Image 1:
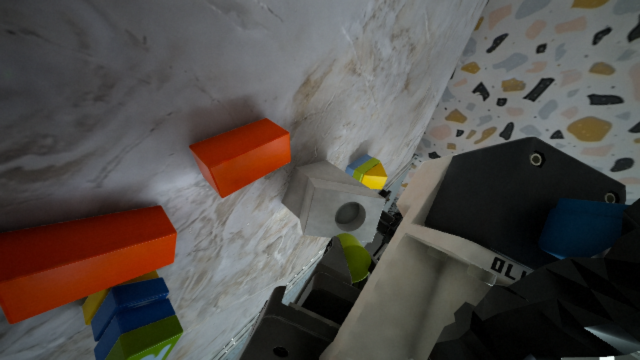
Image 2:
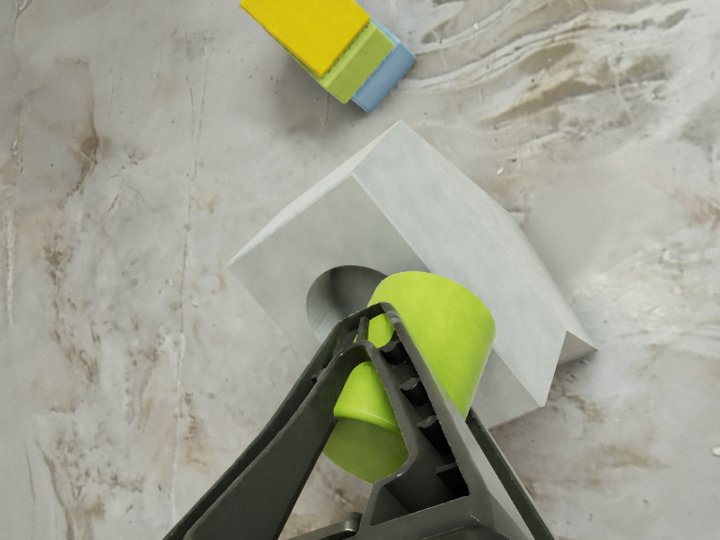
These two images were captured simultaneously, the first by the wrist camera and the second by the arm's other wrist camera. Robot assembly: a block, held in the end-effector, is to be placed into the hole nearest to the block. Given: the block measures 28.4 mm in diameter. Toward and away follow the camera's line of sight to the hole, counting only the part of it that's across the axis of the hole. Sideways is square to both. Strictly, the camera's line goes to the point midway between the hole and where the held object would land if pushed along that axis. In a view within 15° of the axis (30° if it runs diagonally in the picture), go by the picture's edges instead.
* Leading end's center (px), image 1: (344, 247)
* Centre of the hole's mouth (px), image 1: (350, 216)
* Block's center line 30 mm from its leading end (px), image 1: (351, 260)
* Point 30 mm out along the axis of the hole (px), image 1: (363, 232)
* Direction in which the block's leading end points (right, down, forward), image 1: [-0.05, 0.02, 1.00]
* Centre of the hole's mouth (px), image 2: (363, 320)
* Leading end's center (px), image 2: (435, 312)
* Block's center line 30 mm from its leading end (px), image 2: (387, 424)
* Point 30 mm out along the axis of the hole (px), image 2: (315, 392)
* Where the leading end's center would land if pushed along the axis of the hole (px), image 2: (450, 285)
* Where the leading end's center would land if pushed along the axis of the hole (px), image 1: (340, 240)

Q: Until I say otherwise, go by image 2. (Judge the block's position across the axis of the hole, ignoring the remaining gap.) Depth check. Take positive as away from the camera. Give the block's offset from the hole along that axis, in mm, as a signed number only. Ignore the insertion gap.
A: -23.2

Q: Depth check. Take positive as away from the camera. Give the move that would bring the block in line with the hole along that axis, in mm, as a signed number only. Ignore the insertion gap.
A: +23.2

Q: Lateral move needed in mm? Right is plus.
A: -13.6 mm

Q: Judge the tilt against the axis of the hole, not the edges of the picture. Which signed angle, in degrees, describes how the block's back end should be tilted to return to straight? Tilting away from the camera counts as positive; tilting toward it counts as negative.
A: -17.5°
